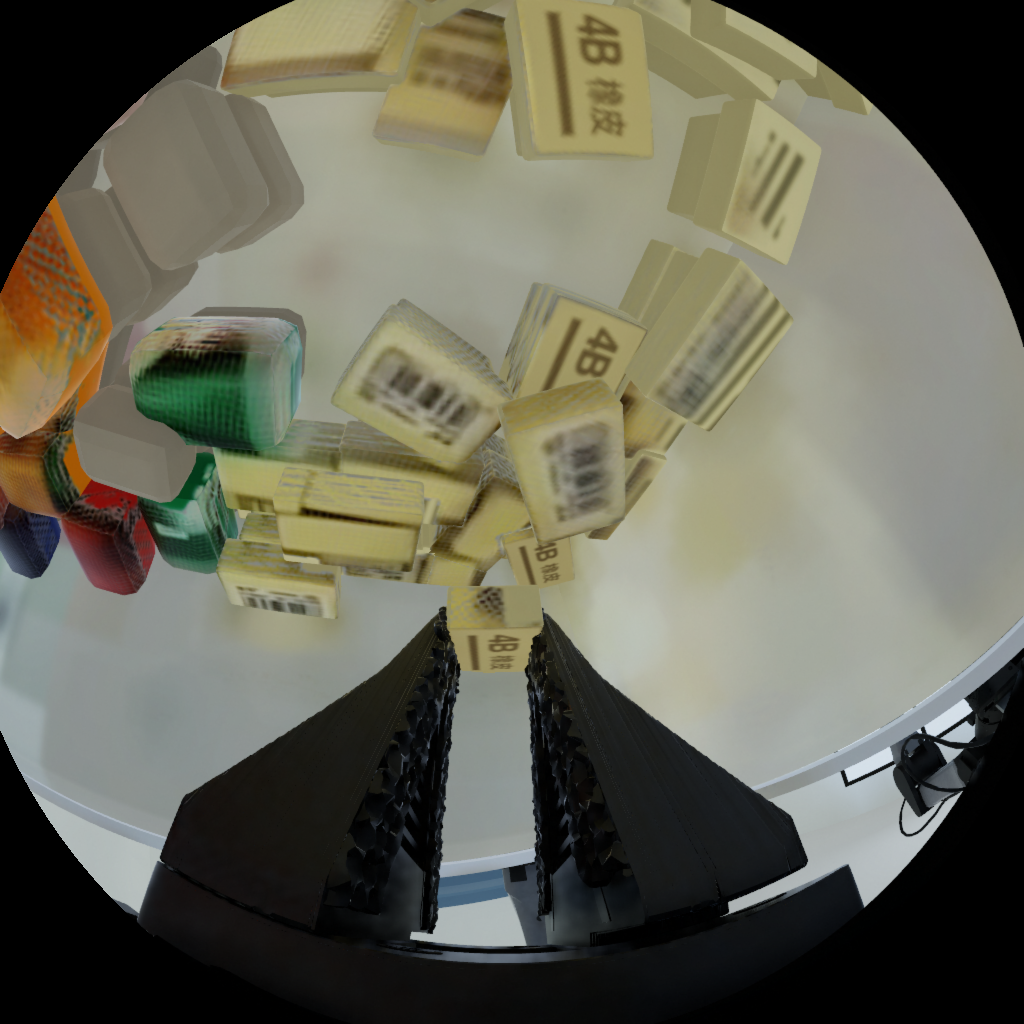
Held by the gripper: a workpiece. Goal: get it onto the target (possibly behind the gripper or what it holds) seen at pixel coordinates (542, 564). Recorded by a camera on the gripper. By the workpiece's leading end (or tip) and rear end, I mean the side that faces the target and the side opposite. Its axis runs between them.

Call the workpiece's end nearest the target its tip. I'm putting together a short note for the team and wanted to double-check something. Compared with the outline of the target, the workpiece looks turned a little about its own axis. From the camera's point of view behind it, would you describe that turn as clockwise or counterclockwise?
Clockwise

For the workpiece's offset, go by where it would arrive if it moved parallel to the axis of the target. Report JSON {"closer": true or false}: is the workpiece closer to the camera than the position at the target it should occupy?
{"closer": true}

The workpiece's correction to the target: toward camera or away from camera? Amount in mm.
Away from camera, 2 mm.

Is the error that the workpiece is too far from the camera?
No

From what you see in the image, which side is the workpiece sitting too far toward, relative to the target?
The left

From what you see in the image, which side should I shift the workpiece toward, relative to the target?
The right

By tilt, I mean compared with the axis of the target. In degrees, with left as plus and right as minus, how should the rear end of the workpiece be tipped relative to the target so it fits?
-7°
